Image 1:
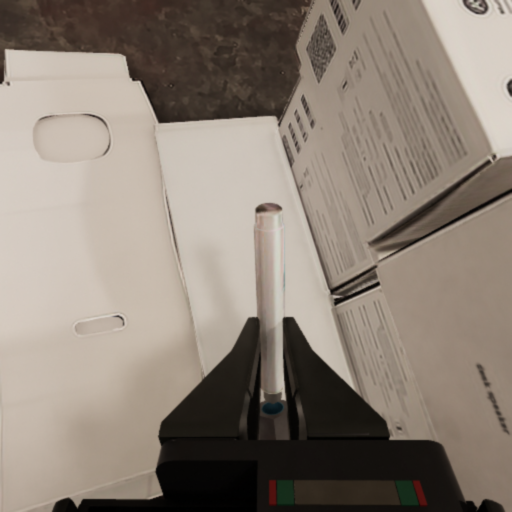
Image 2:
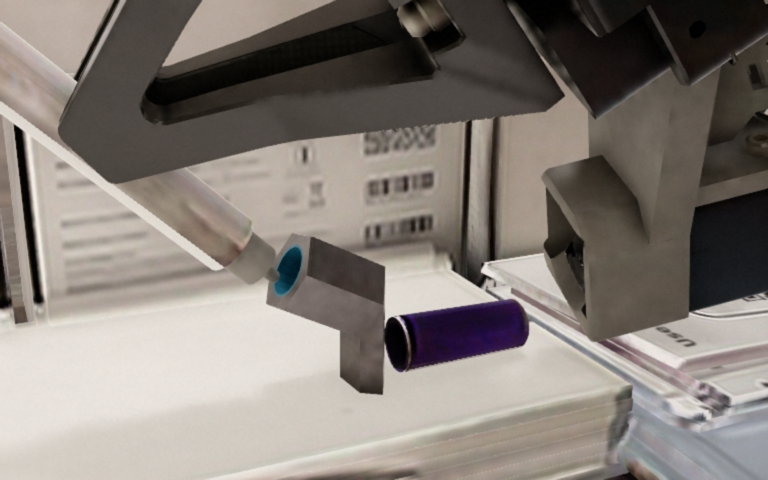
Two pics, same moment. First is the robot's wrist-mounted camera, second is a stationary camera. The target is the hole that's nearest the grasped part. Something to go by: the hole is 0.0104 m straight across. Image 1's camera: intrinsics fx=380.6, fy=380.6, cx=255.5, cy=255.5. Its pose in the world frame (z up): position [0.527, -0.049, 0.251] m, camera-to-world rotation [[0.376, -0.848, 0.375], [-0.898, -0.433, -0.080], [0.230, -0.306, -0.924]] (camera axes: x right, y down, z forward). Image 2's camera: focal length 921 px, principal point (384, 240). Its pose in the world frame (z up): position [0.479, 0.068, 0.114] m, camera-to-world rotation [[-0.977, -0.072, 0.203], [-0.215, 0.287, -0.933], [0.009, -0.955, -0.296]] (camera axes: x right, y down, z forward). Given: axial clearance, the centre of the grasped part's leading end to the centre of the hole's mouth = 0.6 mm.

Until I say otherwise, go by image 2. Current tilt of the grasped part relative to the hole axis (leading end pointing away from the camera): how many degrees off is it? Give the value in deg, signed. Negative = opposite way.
3
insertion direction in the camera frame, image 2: [0.80, 0.34, 0.50]
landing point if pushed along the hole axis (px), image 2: (280, 280)
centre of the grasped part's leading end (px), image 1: (272, 403)
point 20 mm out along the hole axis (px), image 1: (268, 372)
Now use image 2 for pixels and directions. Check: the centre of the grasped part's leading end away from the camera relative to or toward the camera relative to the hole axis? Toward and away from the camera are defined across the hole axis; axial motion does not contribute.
away
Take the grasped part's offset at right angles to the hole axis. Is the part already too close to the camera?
No
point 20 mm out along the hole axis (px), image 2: (202, 237)
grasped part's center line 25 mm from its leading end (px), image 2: (187, 210)
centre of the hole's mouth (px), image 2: (287, 270)
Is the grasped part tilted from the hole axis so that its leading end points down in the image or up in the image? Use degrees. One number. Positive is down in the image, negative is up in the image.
15
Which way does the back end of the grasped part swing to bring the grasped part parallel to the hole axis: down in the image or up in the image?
down
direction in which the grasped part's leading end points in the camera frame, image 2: [0.65, 0.56, 0.51]
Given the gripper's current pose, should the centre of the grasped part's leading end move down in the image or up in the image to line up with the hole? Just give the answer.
up
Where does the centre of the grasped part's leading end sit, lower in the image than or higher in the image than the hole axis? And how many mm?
2.5 mm lower
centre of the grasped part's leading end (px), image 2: (278, 279)
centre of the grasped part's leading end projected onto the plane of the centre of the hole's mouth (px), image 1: (273, 404)
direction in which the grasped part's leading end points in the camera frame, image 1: [0.04, 0.89, 0.45]
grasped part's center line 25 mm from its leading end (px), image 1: (272, 366)
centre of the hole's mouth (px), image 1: (272, 407)
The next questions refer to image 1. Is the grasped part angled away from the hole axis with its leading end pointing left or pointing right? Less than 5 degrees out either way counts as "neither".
neither
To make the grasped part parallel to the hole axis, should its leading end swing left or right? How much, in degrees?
4 degrees right
